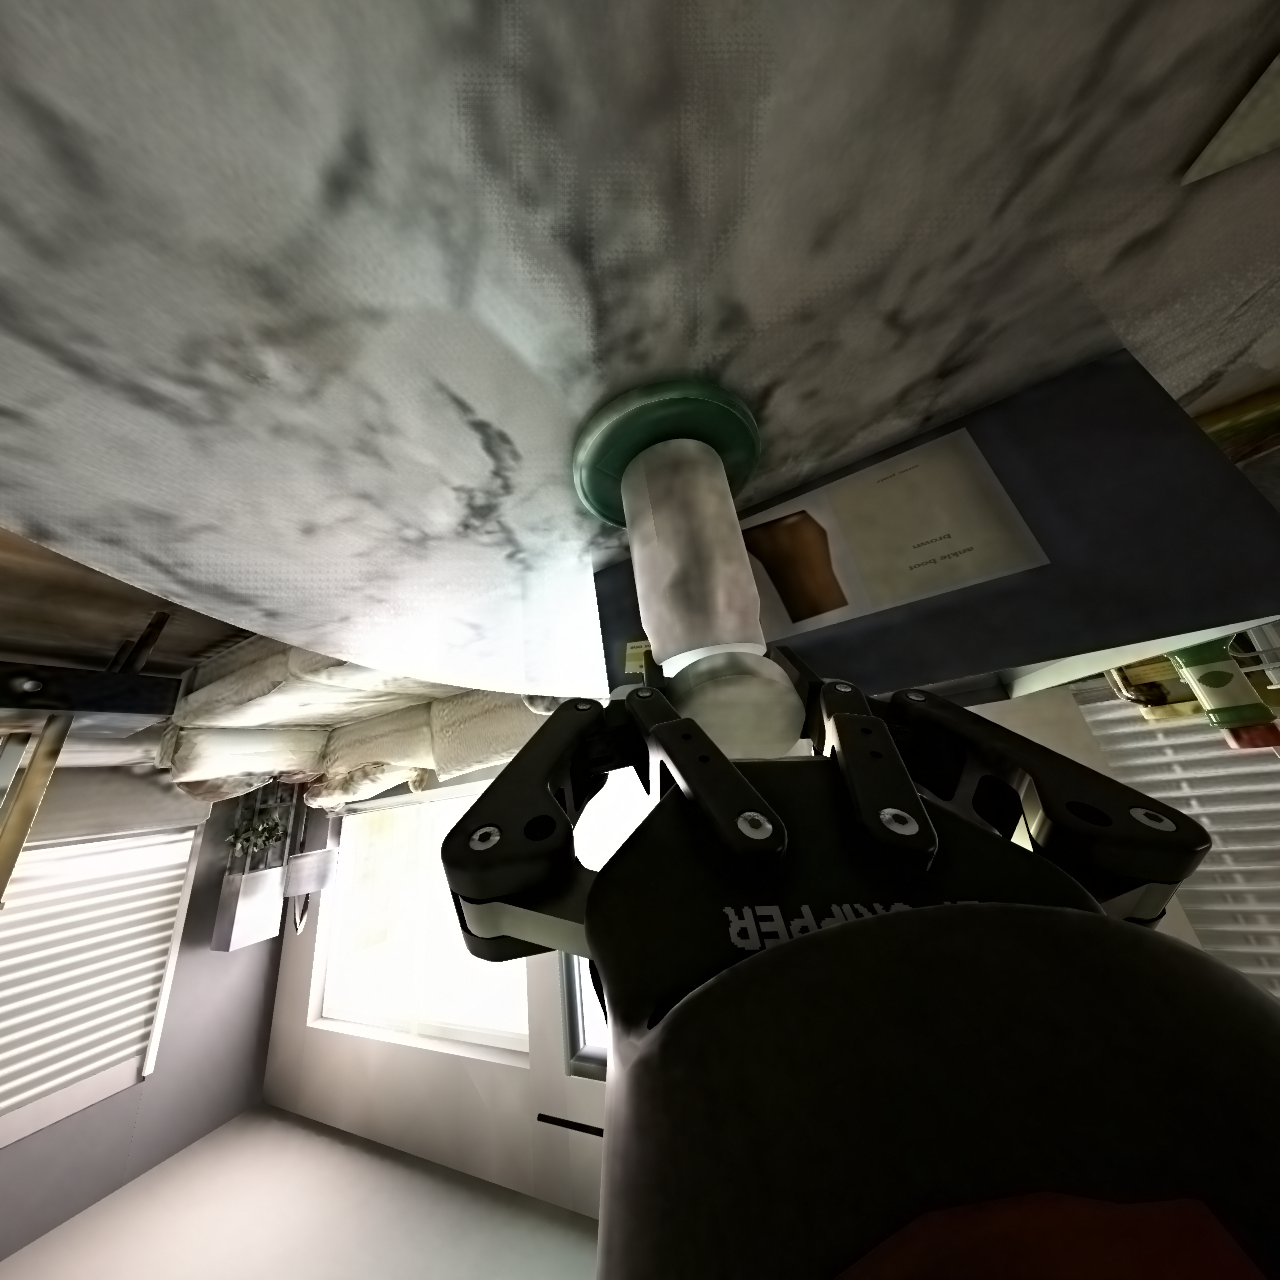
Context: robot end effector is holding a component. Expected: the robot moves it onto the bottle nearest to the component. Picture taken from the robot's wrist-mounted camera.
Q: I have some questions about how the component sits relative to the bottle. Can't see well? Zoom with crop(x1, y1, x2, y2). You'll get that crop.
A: crop(600, 600, 840, 840)
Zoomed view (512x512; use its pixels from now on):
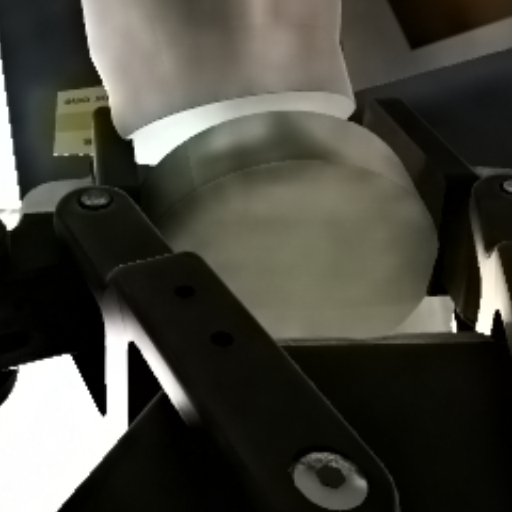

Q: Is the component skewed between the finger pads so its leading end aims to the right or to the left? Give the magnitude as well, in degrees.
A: 0°

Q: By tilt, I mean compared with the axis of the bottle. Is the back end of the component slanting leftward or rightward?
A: It slants rightward.

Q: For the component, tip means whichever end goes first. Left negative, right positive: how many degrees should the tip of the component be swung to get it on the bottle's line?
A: 3°

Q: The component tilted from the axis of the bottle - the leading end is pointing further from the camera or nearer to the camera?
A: Further

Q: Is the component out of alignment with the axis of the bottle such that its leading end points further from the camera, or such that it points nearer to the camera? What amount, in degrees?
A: 38° further
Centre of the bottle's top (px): (234, 132)
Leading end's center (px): (268, 225)
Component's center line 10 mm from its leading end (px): (280, 266)
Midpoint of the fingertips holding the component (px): (242, 141)
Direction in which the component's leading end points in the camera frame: [-0.02, -0.55, 0.84]
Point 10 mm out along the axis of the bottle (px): (246, 186)
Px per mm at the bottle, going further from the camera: 1.3
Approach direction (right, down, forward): [-0.14, -0.93, 0.33]
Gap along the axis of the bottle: 18 mm
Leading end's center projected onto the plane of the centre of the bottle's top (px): (247, 129)
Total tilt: 38°
